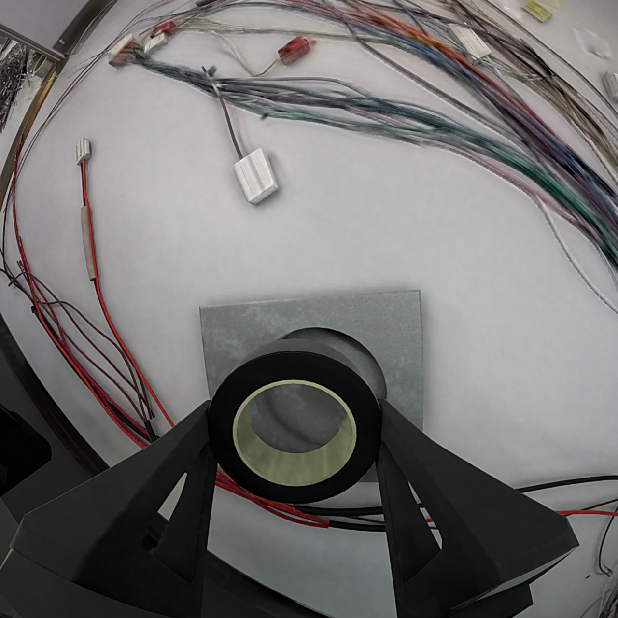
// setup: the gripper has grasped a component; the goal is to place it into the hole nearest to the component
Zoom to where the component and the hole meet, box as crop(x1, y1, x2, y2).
crop(210, 260, 500, 550)
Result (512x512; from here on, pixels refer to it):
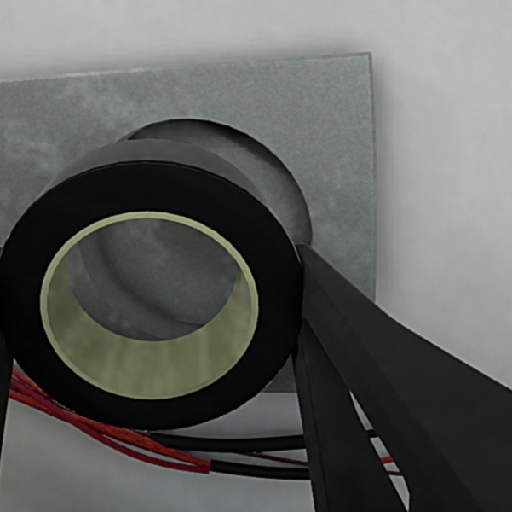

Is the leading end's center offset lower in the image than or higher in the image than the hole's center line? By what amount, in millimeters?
0 mm

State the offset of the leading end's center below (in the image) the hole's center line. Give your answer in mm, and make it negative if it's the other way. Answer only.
0

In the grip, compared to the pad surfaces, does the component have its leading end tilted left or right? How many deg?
0 degrees

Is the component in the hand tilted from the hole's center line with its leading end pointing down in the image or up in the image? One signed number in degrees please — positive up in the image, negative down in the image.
+1

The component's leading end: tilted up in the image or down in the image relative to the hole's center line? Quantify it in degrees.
1 degree up

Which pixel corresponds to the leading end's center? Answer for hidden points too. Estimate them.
[151, 268]

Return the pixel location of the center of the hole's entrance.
[188, 239]

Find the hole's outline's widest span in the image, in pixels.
240

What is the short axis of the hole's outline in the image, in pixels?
221

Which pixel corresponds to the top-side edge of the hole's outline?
[189, 118]

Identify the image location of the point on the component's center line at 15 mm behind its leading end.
[149, 299]

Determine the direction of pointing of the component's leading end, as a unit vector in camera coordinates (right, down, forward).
[-0.02, -0.08, 1.00]

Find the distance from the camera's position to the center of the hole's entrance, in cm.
13.6 cm

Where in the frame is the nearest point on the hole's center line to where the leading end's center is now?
[167, 270]

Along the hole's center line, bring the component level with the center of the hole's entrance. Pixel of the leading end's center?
[175, 238]
